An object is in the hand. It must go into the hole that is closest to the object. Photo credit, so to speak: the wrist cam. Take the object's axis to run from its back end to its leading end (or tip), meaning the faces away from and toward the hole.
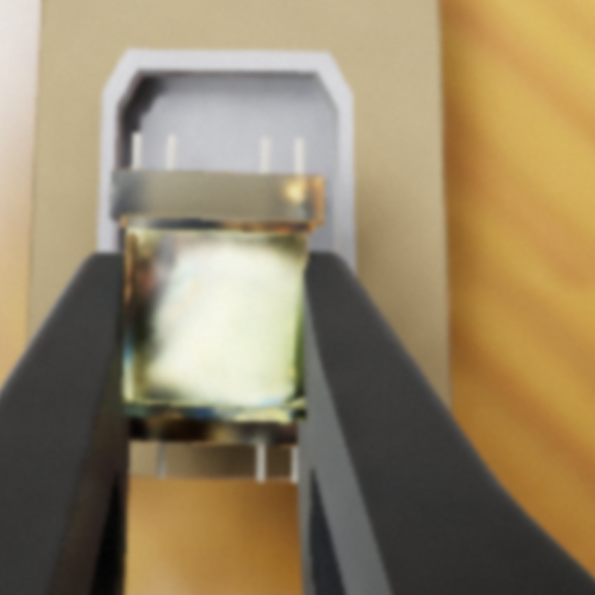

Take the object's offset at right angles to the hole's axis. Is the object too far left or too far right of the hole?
left

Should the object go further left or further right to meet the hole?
right

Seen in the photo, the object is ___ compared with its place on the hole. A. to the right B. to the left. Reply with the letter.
B

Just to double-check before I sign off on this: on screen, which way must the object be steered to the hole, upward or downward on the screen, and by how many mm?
Upward, 5.1 mm

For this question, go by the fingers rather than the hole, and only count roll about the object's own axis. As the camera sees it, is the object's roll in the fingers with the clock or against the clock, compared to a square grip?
with the clock

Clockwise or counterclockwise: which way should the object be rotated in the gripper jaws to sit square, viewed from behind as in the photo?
Counterclockwise

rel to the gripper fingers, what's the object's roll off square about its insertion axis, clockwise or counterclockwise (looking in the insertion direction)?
clockwise
